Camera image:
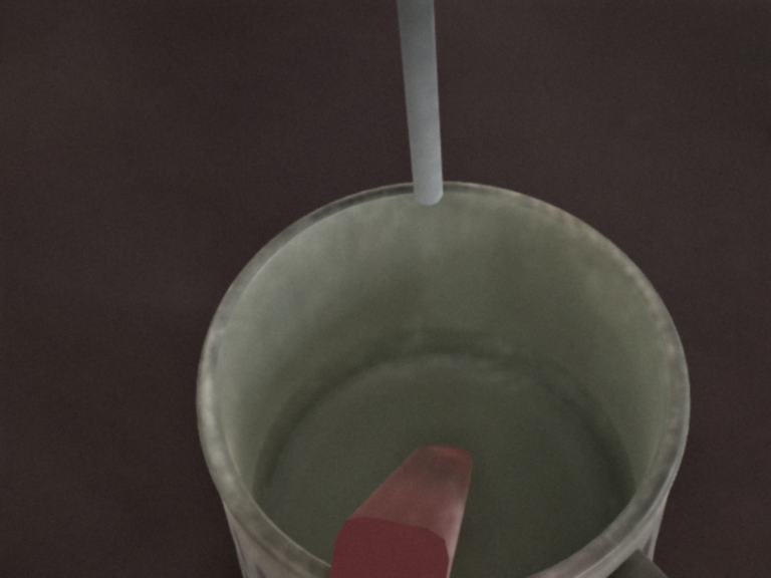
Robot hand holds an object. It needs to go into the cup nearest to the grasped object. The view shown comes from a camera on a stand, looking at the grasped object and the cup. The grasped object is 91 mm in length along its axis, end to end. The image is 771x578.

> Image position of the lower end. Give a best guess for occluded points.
x=428, y=195

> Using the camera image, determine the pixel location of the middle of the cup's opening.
x=438, y=361

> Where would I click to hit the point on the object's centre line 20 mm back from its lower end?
x=424, y=131

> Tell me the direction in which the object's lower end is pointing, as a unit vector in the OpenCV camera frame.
[0.09, 0.56, 0.82]

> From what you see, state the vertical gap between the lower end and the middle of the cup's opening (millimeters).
4.4

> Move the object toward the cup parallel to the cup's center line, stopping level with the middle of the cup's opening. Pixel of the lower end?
x=428, y=208

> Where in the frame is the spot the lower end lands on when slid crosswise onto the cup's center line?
x=438, y=349

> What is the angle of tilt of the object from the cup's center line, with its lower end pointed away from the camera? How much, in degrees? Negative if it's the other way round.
+1

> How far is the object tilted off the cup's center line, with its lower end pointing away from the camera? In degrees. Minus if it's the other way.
+1

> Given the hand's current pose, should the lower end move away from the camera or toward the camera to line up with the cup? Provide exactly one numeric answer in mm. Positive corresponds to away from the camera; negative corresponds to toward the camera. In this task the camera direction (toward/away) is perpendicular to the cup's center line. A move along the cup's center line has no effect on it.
-39.4

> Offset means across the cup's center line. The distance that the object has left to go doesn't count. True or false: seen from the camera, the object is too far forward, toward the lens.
False
